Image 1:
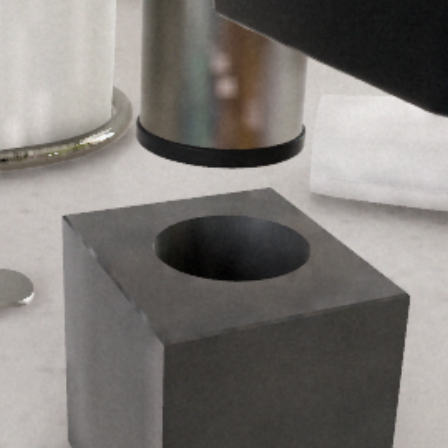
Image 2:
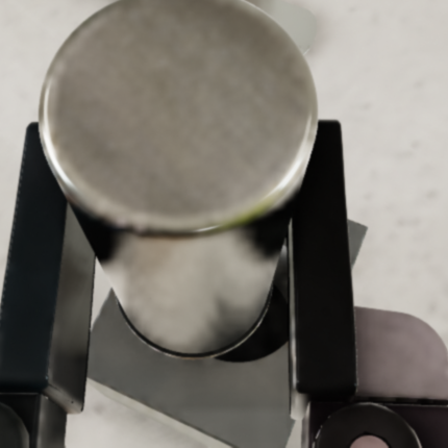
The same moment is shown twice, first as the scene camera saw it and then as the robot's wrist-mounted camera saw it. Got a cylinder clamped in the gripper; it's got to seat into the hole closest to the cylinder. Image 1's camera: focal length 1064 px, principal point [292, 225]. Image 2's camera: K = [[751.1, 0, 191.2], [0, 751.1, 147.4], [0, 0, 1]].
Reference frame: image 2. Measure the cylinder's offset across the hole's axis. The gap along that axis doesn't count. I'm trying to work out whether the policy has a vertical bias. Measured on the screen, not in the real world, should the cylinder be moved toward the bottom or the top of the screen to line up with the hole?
Top

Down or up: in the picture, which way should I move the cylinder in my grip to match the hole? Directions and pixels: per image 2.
up

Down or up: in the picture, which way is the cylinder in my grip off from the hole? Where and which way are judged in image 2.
down

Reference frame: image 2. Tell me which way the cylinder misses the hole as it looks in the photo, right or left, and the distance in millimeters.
Left, 10 millimeters

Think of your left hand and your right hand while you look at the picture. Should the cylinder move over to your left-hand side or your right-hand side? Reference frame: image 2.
It should move over to the right-hand side.

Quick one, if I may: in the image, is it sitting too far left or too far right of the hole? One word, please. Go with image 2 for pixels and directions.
left
